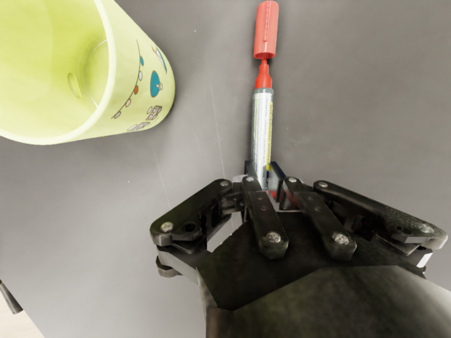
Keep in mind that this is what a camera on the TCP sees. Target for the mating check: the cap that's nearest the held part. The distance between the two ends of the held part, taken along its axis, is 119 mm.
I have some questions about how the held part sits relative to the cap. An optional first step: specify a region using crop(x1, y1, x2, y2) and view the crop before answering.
crop(220, 30, 320, 130)
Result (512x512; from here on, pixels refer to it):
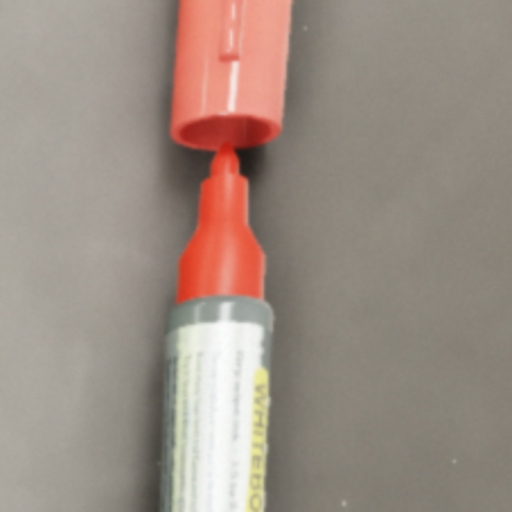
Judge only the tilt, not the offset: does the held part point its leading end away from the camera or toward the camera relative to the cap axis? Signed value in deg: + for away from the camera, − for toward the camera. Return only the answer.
+8
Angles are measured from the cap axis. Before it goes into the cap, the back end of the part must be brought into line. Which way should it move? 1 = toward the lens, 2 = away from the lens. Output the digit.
2
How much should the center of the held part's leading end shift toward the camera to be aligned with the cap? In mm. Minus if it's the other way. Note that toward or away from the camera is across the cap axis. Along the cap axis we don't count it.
-0.5
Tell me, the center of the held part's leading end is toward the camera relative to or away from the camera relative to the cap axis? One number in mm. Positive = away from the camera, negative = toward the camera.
-0.5
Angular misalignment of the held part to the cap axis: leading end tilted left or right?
left
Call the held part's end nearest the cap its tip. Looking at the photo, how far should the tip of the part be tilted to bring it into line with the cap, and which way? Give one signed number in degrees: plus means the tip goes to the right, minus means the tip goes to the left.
2°
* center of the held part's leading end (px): (226, 143)
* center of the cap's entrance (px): (225, 133)
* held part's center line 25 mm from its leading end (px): (219, 302)
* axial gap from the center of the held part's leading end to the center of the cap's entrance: 1.5 mm
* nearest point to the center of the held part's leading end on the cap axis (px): (224, 144)
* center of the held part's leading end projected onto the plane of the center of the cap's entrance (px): (226, 132)
